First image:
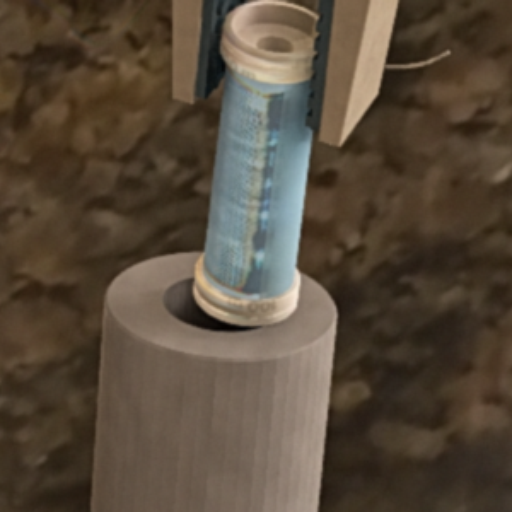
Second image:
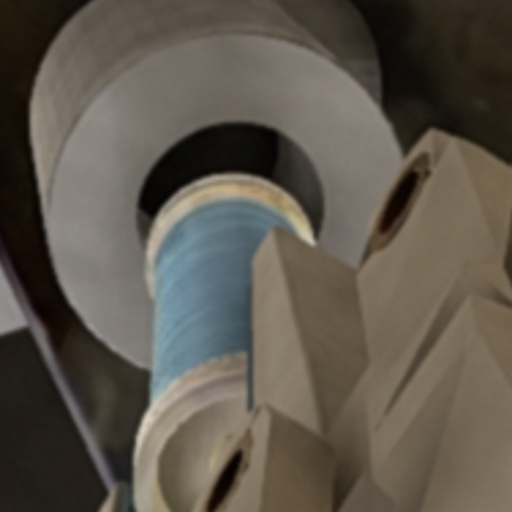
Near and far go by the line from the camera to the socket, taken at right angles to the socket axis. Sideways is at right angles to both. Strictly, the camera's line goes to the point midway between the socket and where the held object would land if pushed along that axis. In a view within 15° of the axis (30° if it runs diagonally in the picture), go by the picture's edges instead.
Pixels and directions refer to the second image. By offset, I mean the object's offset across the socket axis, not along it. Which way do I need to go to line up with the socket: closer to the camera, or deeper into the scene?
Closer to the camera.

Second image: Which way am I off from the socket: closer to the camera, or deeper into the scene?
Deeper into the scene.

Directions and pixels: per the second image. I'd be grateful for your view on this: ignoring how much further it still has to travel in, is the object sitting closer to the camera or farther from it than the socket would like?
farther

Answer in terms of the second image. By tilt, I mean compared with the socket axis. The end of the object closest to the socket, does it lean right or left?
It leans right.

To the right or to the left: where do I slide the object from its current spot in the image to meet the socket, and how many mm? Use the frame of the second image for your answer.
To the right, 2.3 mm
